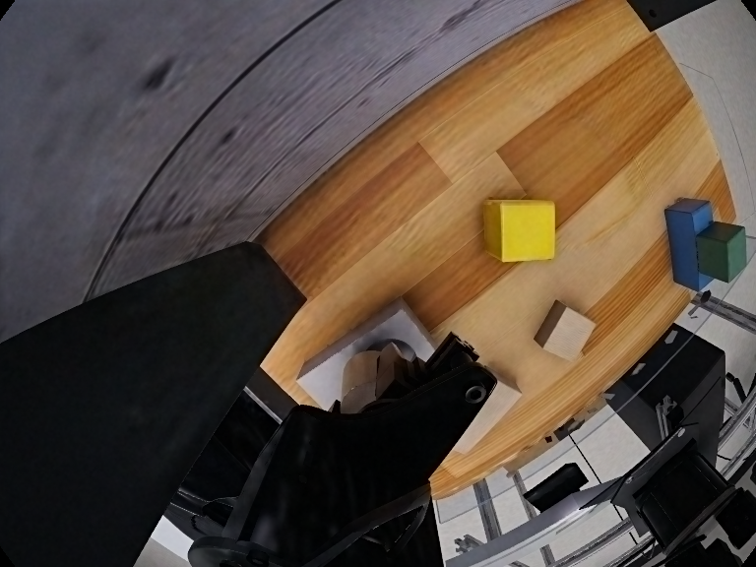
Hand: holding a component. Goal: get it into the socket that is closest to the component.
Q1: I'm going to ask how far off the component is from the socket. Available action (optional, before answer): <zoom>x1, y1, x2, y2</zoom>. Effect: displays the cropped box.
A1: <zoom>290, 290, 470, 470</zoom>
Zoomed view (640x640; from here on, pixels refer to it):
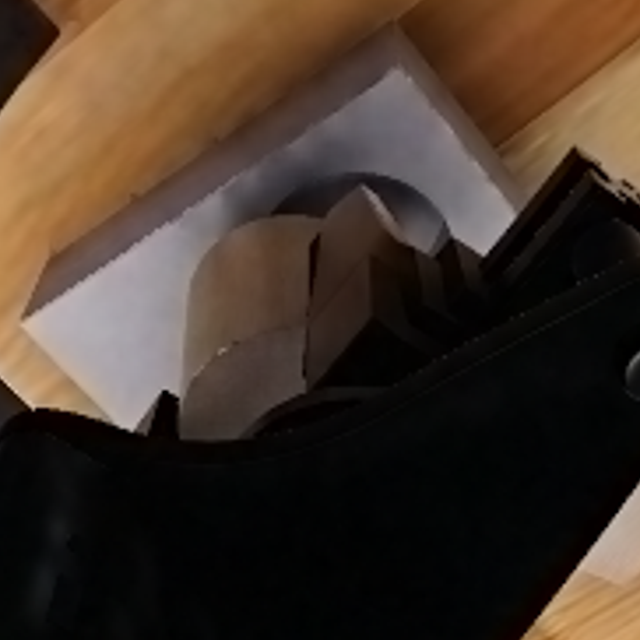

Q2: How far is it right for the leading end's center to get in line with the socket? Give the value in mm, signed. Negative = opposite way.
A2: 9.6

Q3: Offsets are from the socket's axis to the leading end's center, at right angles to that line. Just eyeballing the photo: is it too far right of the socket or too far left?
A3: It's too far left.

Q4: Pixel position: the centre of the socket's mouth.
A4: (355,261)

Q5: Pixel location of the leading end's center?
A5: (289,304)

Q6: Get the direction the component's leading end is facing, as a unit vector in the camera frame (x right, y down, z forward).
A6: [-0.06, -0.24, 0.97]

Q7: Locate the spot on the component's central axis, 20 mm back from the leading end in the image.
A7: (295,381)

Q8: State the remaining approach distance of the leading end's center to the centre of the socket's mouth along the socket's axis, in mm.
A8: 10.4 mm

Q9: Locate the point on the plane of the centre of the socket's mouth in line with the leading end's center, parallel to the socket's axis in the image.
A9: (292,269)

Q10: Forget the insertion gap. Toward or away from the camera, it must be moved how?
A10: Toward the camera

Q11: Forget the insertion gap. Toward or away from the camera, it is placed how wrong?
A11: Too far away from the camera

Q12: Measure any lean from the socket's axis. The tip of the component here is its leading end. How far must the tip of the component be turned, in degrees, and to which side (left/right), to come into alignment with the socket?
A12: 5 degrees, right

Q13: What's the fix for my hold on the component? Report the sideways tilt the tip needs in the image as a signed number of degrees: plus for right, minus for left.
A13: 5°

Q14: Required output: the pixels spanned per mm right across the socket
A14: 6.6

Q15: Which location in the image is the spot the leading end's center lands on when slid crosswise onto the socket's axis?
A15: (356,296)
